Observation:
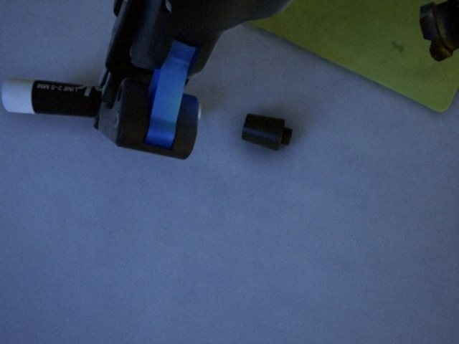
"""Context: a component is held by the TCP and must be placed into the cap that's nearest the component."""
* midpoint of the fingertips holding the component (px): (114, 108)
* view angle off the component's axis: 86°
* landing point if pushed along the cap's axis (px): (245, 122)
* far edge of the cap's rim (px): (245, 126)
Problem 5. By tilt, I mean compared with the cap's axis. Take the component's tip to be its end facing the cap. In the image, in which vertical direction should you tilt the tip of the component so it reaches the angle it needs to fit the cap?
Down
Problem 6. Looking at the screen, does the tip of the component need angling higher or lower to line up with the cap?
Lower
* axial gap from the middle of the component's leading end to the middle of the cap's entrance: 28.0 mm
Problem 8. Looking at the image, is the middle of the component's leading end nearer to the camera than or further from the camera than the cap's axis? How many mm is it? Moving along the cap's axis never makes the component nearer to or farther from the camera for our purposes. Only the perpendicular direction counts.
Unclear from this view: probably between 22.0 mm nearer and 5.0 mm further. I'd look again from closer, or from another side.
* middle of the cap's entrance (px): (244, 126)
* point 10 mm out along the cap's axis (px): (228, 122)
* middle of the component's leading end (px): (200, 111)
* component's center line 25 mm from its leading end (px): (158, 107)
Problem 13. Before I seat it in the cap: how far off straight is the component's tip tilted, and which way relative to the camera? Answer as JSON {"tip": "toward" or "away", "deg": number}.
{"tip": "away", "deg": 16}
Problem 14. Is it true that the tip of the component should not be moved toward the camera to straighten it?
No
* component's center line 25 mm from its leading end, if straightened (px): (161, 102)
